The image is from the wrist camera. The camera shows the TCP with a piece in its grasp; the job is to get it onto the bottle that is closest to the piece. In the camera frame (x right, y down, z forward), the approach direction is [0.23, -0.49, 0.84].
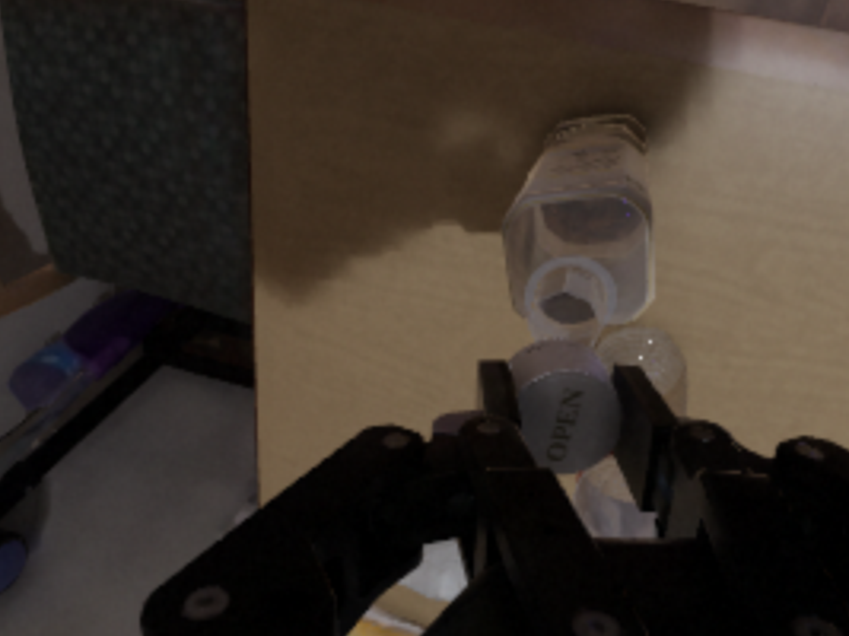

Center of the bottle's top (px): (565, 324)
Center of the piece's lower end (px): (552, 390)
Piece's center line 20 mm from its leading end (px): (564, 422)
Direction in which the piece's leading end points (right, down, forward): [0.00, -0.35, 0.94]
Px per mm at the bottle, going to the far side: 2.7
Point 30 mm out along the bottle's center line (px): (555, 370)
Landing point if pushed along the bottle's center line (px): (566, 323)
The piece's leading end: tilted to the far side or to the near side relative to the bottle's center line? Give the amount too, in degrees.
Far side, 11.4°
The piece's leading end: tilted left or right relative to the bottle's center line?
Left
